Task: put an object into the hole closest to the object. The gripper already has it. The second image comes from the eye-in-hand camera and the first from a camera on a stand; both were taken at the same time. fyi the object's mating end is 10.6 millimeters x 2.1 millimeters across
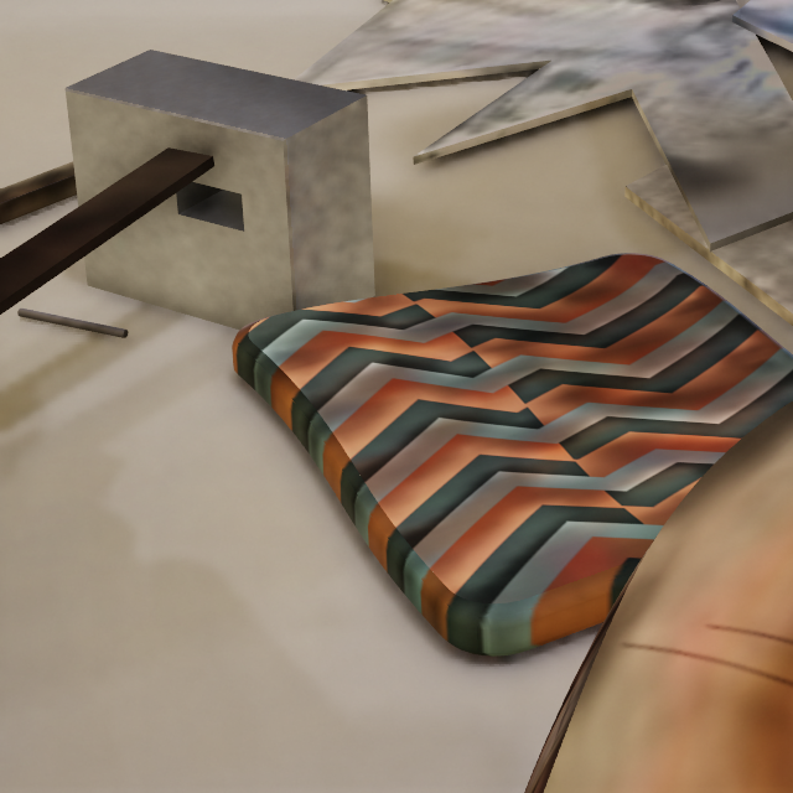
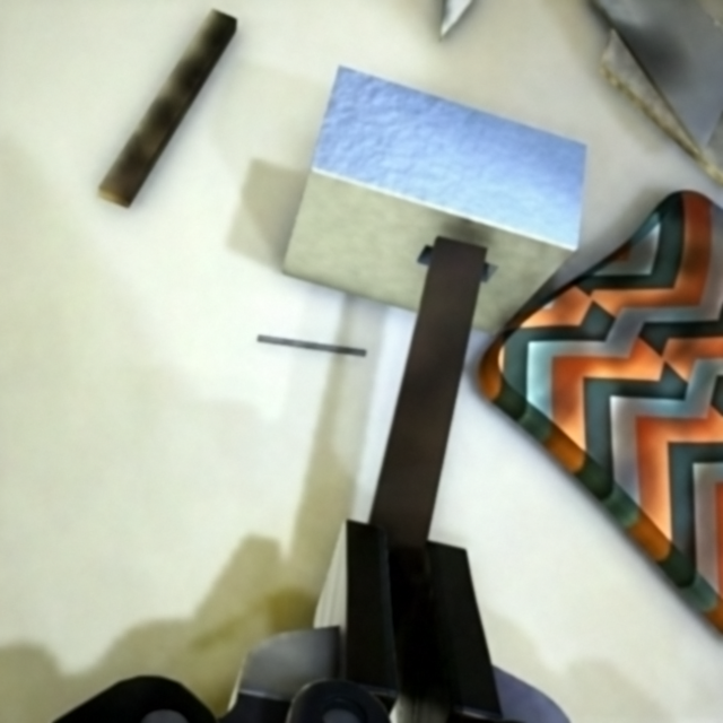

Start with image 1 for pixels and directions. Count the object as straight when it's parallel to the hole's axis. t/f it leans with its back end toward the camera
false
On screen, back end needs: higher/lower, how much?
Higher, 5°
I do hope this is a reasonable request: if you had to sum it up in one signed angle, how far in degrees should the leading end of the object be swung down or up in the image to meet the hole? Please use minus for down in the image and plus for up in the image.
-5°
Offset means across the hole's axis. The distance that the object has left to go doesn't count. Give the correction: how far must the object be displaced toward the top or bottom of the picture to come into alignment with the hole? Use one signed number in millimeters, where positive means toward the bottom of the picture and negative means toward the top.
+9.4 mm
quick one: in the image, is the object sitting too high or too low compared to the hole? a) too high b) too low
a
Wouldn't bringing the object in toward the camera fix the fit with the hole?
No
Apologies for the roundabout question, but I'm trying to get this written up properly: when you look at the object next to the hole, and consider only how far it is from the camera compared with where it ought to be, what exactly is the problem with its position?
It's too close to the camera
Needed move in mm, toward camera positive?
-3.3 mm
